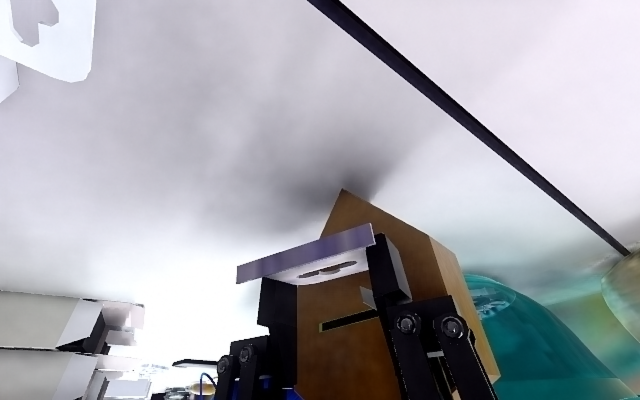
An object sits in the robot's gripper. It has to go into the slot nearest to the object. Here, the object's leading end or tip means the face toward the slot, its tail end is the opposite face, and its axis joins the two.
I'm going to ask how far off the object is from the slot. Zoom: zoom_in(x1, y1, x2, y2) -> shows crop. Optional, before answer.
zoom_in(220, 160, 460, 400)
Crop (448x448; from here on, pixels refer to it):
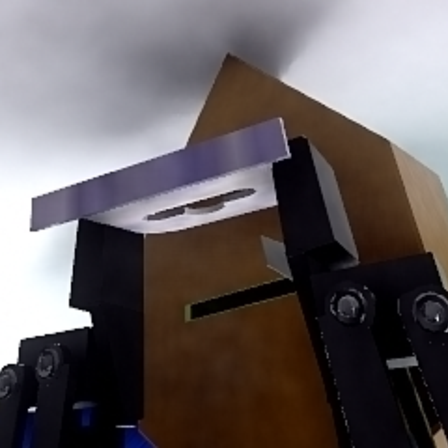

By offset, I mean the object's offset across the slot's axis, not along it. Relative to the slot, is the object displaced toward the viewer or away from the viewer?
Toward the viewer

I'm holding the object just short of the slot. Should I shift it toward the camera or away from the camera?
I should shift it away from the camera.
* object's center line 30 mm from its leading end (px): (153, 183)
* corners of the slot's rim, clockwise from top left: (190, 305), (328, 265), (332, 282), (191, 319)
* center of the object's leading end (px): (225, 215)

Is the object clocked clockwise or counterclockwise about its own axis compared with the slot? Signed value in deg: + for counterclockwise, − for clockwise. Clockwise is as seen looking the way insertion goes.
-1
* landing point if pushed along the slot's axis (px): (274, 233)
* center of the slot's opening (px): (253, 295)

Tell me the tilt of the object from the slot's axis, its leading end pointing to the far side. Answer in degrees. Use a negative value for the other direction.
17

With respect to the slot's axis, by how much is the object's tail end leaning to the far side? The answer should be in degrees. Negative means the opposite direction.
-17
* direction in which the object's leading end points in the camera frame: [0.49, 0.40, 0.77]
